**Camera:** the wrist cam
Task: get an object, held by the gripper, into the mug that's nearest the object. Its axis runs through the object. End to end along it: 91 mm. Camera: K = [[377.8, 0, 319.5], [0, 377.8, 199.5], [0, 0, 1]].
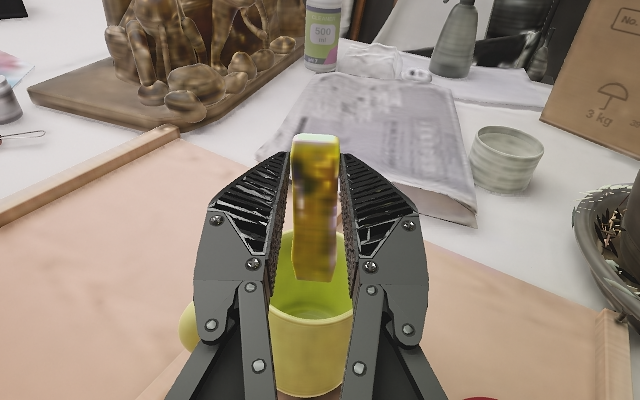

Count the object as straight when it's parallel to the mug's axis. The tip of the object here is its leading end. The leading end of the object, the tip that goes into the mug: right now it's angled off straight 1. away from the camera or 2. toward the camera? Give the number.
2
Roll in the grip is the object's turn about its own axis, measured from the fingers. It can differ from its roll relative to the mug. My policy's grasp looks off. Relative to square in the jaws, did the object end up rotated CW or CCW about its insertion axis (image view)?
CW
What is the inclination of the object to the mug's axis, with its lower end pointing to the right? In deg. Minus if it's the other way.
3
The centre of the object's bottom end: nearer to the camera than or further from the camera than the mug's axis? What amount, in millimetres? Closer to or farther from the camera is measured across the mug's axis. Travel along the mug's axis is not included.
nearer, 9 mm
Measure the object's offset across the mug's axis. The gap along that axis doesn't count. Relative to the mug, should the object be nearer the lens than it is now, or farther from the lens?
Farther
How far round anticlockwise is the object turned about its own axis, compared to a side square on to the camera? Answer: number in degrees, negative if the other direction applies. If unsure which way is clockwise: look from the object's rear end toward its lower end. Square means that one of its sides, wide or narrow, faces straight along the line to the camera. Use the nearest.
-6
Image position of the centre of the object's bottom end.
x=314, y=277
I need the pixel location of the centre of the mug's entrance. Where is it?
x=313, y=268
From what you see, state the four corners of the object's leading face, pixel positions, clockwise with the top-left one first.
x=297, y=270, x=332, y=273, x=331, y=284, x=294, y=281
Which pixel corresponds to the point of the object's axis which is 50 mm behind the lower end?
x=314, y=211
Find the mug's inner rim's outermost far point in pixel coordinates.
x=316, y=229
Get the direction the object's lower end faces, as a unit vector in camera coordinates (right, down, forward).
[-0.01, 0.82, 0.57]
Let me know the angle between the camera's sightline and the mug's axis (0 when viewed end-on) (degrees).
41°
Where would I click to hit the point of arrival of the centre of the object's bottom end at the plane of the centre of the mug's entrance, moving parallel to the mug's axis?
x=313, y=279
